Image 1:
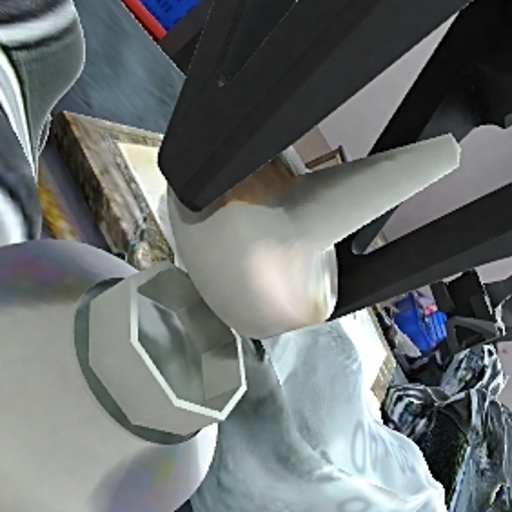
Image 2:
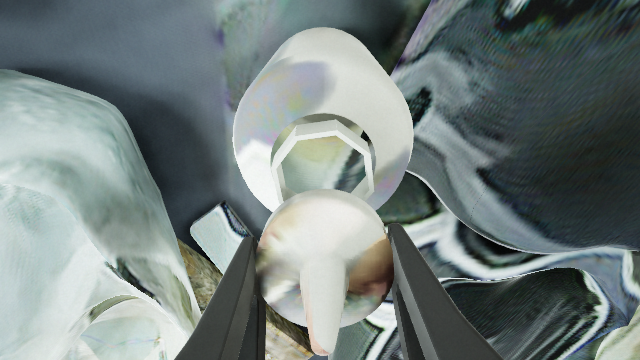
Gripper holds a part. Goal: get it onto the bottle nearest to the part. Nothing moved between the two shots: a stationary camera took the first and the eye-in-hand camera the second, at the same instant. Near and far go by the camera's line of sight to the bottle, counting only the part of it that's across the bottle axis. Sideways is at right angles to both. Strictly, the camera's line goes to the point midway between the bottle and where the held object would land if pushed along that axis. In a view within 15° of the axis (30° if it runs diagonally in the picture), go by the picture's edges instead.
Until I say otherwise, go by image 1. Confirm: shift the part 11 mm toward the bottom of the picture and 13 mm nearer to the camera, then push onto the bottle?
No. Swing the part's back end 6° toward the top of the picture and 6° further from the camera, pivoting on its leading end. Then make that move, and guide it straight on.
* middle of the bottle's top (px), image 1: [195, 339]
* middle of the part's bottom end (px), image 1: [236, 247]
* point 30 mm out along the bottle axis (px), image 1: [338, 266]
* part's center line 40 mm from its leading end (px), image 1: [449, 152]
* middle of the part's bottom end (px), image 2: [324, 247]
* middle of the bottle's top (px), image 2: [323, 179]
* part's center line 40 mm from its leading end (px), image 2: [323, 343]
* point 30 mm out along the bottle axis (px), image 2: [324, 237]
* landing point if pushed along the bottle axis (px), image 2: [324, 228]
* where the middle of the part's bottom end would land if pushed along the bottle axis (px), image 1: [197, 270]
